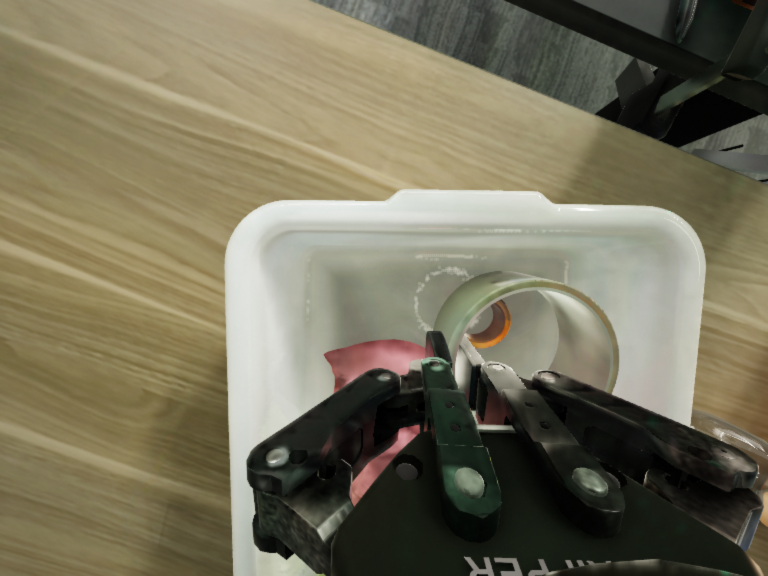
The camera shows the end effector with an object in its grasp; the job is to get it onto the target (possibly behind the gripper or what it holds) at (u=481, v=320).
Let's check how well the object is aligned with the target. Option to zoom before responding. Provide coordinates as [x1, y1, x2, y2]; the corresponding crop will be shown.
[370, 230, 610, 470]
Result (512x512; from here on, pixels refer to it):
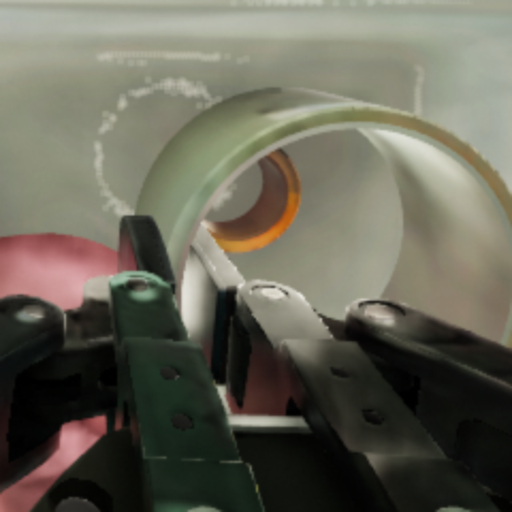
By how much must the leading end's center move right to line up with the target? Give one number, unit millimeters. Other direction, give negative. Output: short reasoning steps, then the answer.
Leading end at [275, 233], target at [237, 193]
Gap along the axis ≈ 48.6 mm
Pushed straight on, it lands at [227, 199]
Its miss has a component of 9.6 px left
Scale that way ≈ 2.72 px/mm
Offset = 9.6 / 2.72 = 3.5 mm
So: 3.5
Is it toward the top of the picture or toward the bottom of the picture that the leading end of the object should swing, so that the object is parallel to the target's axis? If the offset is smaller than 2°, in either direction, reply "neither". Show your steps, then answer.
Leading end at [275, 233]
30 mm back along its center line: [317, 270]
If it were straight, that would be at [318, 264]
The difference has a component of 6.1 px toward the bottom of the picture
At about 3.89 px/mm, that's 6.1 / 3.89 = 1.6 mm
Its back end leans asin(1.6 / 30) = 3° that way, so its leading end points toward the top of the picture
So: Down
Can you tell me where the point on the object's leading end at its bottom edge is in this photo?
[267, 371]
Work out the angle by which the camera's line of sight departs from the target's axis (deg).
20°
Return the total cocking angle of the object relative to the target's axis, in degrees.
3°
